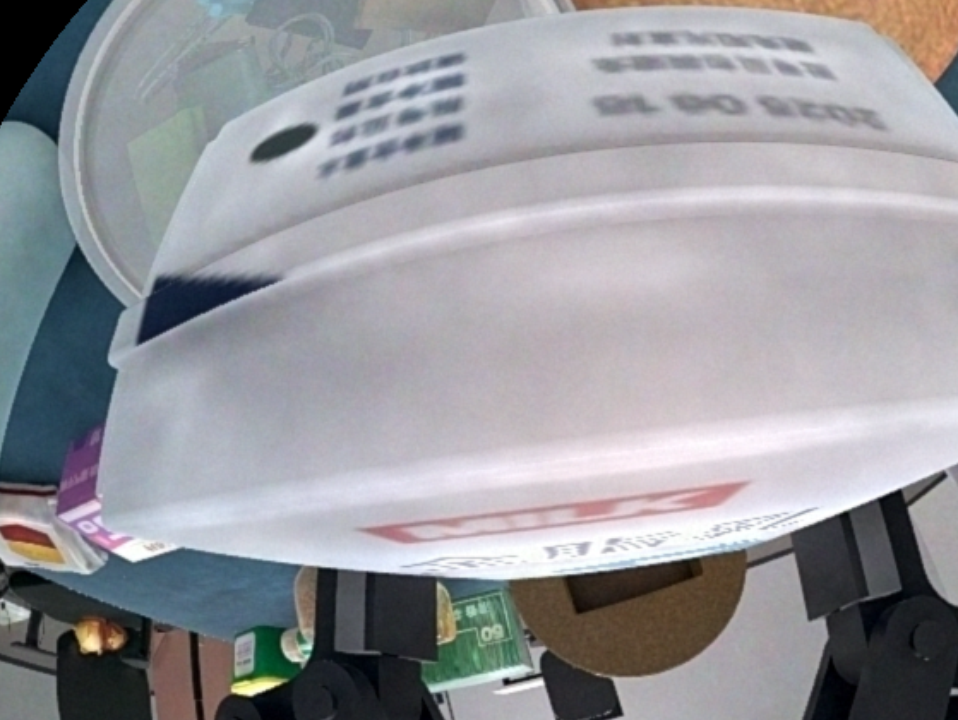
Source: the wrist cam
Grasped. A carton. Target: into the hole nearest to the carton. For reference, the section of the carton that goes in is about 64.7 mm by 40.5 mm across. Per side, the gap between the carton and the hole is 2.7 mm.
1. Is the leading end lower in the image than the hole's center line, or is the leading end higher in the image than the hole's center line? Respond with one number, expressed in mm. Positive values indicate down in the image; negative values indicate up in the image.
17.8
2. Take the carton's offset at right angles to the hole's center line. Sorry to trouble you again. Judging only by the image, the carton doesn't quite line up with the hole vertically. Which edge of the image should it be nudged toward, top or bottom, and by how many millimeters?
Top, 17.8 mm
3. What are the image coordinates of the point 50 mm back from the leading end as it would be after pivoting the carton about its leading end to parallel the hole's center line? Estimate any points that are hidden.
[601, 375]
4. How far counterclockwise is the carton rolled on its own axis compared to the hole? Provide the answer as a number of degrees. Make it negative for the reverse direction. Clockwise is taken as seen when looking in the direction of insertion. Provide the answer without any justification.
-11
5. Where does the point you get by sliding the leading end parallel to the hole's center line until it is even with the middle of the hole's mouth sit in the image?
[619, 588]
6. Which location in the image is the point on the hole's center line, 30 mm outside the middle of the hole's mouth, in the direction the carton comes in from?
[626, 536]
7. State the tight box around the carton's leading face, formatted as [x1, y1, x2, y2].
[488, 404, 742, 581]
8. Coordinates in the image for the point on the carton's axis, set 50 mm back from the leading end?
[593, 433]
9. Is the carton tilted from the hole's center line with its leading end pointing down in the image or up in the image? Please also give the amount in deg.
Up, 12 deg
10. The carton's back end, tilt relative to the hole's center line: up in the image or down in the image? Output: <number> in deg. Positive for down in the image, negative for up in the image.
12
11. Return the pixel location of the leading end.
[610, 491]
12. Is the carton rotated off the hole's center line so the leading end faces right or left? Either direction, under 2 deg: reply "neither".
neither
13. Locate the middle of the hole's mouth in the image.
[626, 554]
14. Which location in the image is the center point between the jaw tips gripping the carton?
[594, 425]
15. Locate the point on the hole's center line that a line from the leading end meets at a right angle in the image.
[625, 431]
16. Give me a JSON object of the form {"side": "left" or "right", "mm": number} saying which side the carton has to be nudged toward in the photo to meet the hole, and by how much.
{"side": "right", "mm": 3.7}
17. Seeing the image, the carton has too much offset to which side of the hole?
The left
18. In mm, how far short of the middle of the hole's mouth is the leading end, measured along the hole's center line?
Unclear from this far: roughly 117 to 143 mm. A closer look would settle it.
